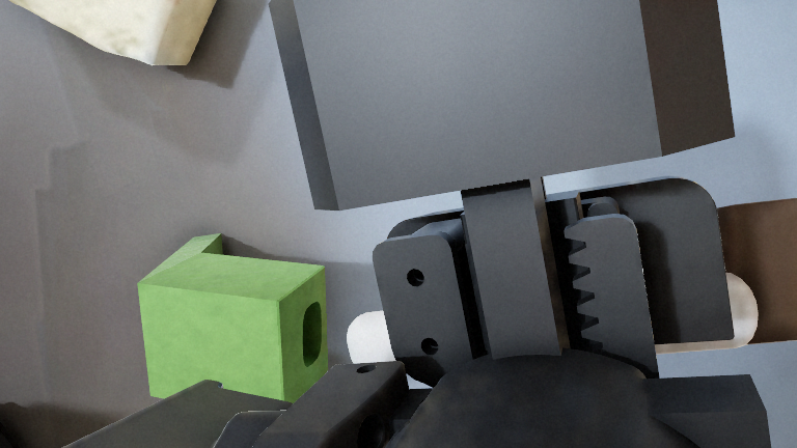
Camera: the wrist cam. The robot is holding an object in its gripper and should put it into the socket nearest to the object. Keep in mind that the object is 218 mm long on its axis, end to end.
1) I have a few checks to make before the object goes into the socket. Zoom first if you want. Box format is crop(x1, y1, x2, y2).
crop(270, 280, 420, 430)
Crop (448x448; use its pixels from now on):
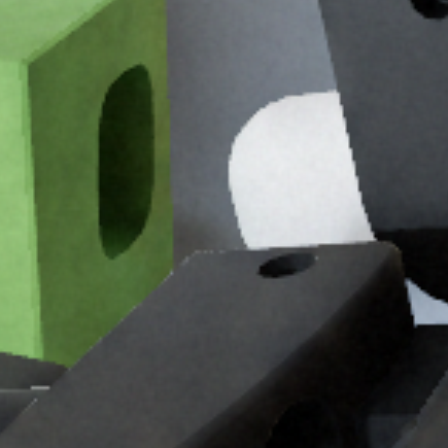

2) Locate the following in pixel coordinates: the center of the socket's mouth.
(126, 160)

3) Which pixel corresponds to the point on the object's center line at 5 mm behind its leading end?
(281, 192)

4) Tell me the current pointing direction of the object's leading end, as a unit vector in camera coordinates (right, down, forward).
[-0.93, 0.15, 0.33]

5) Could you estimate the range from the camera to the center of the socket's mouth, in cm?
20.2 cm

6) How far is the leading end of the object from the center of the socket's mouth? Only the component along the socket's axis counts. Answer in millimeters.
11 mm

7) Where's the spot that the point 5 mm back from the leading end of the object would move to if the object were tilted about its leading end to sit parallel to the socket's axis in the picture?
(282, 202)

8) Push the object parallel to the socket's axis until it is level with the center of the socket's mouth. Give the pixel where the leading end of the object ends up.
(147, 182)

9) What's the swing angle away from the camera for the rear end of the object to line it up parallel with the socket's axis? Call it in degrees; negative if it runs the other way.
5.9

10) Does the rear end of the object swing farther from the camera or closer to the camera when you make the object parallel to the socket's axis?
farther

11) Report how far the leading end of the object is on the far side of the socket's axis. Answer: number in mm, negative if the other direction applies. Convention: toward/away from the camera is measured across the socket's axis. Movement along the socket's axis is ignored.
7

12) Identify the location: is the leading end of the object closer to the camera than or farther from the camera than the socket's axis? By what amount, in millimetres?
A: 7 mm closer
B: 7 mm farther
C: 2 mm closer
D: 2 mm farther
B

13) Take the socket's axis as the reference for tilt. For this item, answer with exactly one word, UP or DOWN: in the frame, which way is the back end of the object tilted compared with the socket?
UP

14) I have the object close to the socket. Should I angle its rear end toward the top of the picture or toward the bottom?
Bottom
